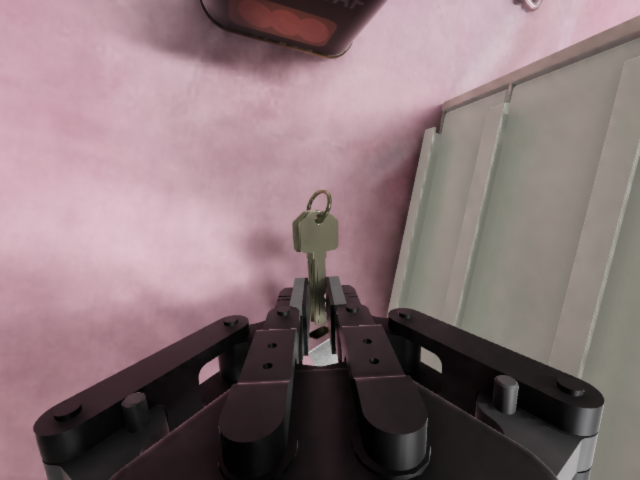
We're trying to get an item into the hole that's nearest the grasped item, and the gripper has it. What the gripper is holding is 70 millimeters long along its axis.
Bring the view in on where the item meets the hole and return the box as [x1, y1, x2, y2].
[250, 280, 350, 380]
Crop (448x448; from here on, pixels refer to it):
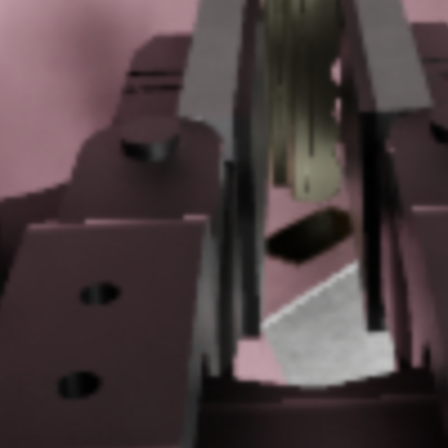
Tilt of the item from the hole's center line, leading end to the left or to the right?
left
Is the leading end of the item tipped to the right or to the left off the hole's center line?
left
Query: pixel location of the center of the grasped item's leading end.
x=303, y=193
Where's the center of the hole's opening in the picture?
x=310, y=234
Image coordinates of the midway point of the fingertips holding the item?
x=303, y=92
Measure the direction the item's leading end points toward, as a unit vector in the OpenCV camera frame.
[0.02, 0.97, 0.23]
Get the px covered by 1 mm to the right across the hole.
8.6
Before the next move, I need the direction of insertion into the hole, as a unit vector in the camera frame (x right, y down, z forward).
[0.36, 0.90, 0.23]
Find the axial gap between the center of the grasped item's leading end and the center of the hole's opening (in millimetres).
4.3
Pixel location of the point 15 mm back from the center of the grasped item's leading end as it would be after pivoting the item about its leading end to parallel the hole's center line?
x=256, y=85
